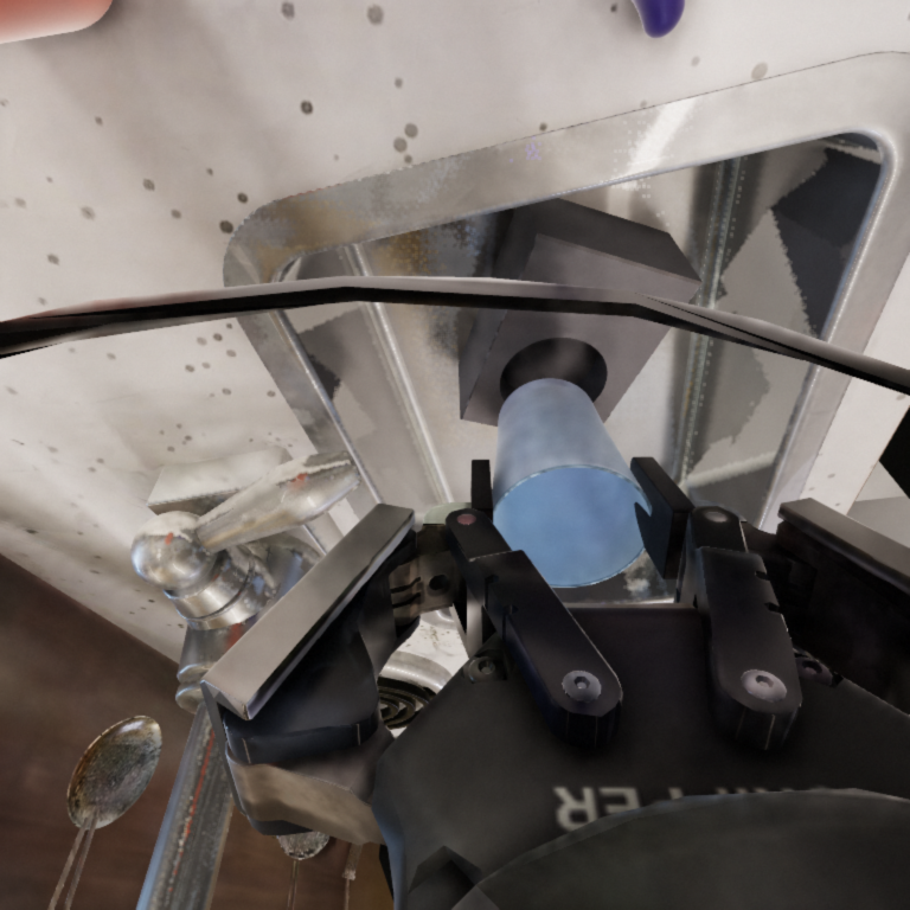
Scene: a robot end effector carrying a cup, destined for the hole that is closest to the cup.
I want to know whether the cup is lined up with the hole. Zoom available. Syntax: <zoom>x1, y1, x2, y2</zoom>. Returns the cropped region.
<zoom>310, 250, 670, 610</zoom>
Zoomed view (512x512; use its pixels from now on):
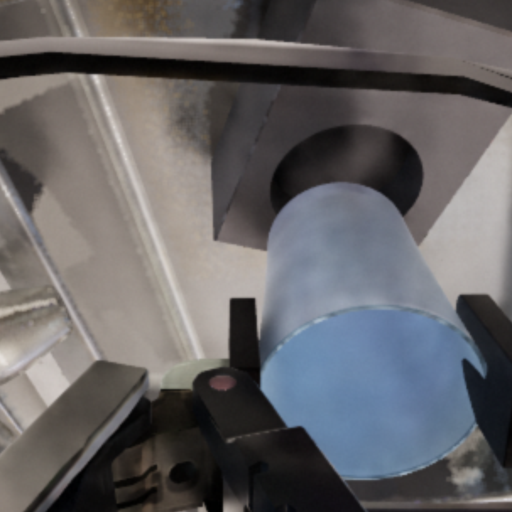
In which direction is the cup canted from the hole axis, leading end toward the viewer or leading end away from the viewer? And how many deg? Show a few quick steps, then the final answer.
If it were straight, the cup would be seen about 44° from end-on
It's seen about 31° from end-on
Its tail end leans 44 - 31 = 13° toward the viewer, so its leading end points away from the viewer
Answer: 13° away
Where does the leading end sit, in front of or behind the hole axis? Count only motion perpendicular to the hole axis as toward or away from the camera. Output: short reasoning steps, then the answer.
Leading end at (336, 242), hole at (346, 188)
Gap along the axis ≈ 11.2 mm
Pushed straight in, it lands at (330, 216)
Its miss has a component of 24.2 px away from the viewer
Scale that way ≈ 2.59 px/mm
Offset = 24.2 / 2.59 = 9.3 mm
Answer: Behind
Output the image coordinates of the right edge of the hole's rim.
(423, 169)
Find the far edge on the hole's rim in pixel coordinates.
(356, 240)
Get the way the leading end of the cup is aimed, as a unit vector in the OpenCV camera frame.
[0.04, -0.55, 0.83]
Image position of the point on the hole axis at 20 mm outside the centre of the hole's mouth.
(357, 235)
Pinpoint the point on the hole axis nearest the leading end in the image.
(352, 214)
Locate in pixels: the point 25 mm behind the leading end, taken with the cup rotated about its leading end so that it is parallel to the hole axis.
(349, 308)
